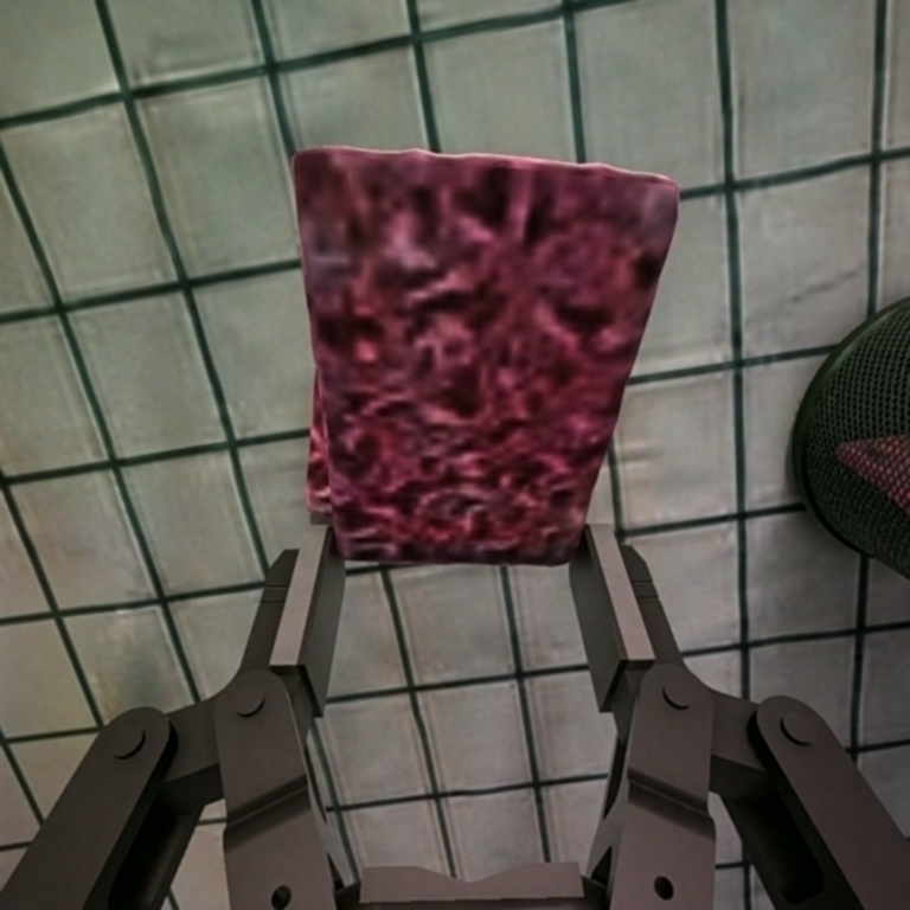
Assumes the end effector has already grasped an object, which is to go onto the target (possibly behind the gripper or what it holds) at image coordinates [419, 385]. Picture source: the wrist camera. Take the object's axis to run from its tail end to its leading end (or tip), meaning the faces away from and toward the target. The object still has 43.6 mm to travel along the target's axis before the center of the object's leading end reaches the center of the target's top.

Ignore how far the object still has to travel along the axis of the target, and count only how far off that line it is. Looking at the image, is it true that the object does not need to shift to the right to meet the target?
Yes
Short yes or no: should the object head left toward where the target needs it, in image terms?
Yes
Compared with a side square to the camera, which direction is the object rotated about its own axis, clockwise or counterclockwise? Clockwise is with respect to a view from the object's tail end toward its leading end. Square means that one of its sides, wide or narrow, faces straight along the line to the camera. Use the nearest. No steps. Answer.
clockwise
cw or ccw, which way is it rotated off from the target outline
ccw
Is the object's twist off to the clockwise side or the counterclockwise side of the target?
counterclockwise
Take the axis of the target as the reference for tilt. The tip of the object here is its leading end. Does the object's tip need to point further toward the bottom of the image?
Yes
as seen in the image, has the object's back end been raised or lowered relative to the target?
it's been lowered.
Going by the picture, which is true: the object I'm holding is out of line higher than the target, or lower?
higher
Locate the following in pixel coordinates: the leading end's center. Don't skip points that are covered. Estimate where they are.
[470, 406]
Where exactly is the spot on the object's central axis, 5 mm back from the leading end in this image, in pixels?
[471, 420]
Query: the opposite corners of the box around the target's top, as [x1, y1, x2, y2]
[301, 196, 556, 546]
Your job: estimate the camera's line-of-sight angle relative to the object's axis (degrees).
35
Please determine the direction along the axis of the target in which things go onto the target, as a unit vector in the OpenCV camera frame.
[0.02, -0.26, 0.97]
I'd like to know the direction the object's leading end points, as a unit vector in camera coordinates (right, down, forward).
[-0.02, -0.64, 0.77]
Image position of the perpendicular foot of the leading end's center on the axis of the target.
[401, 414]
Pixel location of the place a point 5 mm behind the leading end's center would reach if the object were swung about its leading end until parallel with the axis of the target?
[470, 410]
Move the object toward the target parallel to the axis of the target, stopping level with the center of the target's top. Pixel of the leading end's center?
[468, 379]
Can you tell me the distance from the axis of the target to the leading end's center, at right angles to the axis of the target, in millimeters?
14
